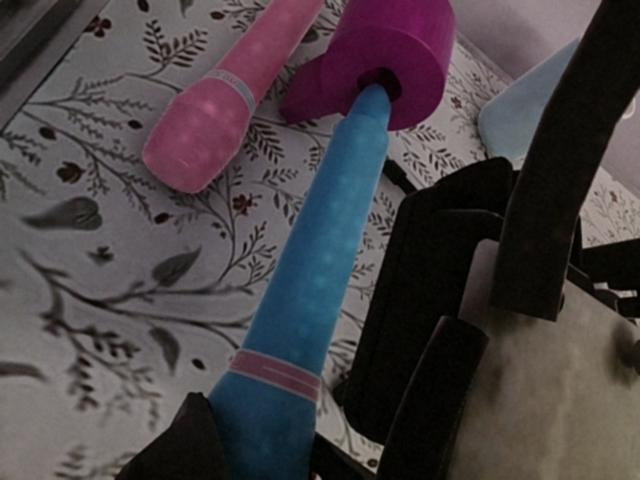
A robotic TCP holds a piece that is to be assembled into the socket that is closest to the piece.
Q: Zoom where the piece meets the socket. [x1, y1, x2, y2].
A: [290, 20, 490, 220]
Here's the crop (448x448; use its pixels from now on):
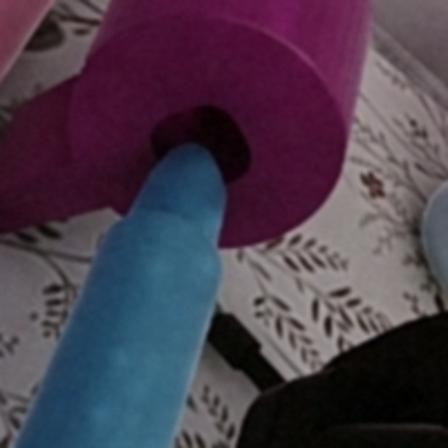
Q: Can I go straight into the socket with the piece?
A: Not yet. Swing the piece's back end 4° to the far side, pivoting on its leading end. Move the piece 2.9 mm to the near side. Then push it straight in.
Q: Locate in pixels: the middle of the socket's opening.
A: (200, 150)
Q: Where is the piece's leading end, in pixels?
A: (194, 170)
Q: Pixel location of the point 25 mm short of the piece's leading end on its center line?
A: (171, 232)
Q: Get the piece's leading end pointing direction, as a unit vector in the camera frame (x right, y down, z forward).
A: [0.31, -0.84, 0.45]
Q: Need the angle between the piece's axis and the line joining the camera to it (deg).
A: 39
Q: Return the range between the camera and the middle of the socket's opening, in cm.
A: 23.7 cm
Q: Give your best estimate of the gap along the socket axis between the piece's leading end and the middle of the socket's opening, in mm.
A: 4.5
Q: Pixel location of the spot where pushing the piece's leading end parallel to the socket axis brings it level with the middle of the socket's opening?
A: (197, 158)
